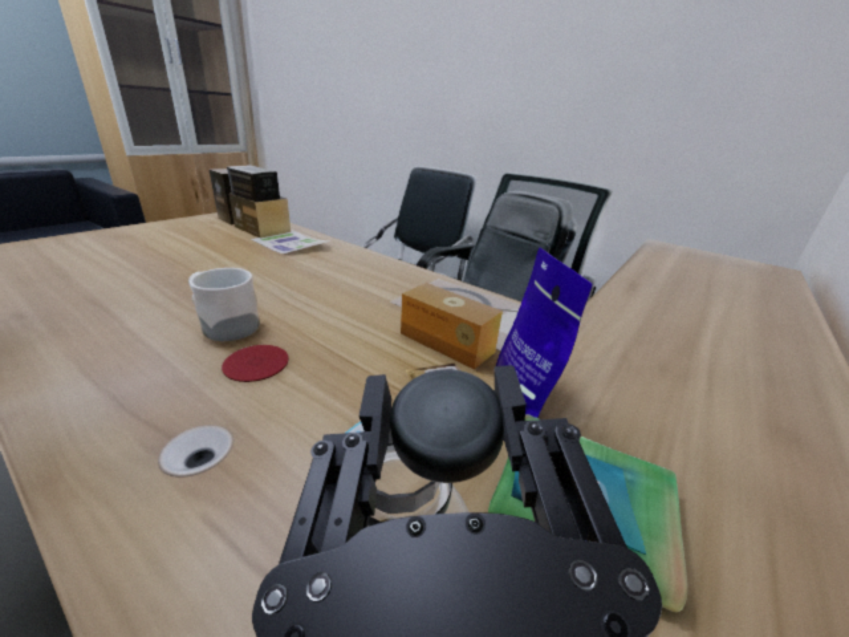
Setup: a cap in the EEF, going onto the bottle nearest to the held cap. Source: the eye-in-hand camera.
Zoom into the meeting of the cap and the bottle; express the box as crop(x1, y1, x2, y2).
crop(290, 300, 570, 580)
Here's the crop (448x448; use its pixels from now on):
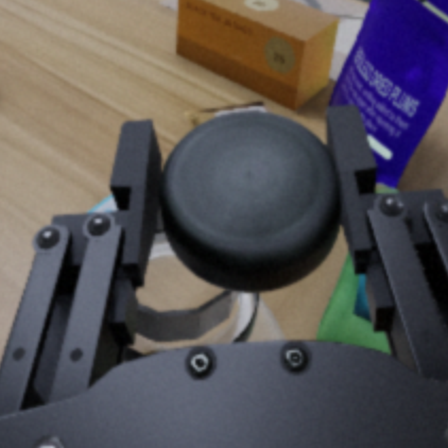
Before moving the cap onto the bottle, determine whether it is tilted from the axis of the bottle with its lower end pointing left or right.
right
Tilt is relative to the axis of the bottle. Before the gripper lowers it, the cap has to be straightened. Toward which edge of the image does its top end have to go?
Right
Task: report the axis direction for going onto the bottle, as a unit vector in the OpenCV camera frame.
[-0.06, 0.88, 0.48]
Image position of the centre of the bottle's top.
(172, 253)
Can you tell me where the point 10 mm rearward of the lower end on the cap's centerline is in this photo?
(249, 181)
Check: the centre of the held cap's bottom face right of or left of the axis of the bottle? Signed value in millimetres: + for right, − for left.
17.9
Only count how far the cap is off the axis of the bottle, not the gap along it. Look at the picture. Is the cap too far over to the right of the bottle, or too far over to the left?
right
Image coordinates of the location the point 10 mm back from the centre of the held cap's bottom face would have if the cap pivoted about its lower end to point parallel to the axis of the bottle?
(255, 174)
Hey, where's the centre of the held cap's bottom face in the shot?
(250, 207)
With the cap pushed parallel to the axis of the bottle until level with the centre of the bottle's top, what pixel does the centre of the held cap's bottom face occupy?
(244, 257)
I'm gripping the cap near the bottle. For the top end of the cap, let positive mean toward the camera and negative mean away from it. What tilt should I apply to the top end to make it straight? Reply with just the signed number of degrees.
-12.8
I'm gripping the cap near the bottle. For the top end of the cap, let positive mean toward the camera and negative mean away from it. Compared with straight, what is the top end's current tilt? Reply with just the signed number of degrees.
12.8
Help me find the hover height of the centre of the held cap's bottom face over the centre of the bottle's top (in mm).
16.8
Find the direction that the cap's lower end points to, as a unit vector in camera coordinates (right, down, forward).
[0.07, 0.75, 0.65]
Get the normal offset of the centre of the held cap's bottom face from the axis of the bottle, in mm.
17.9
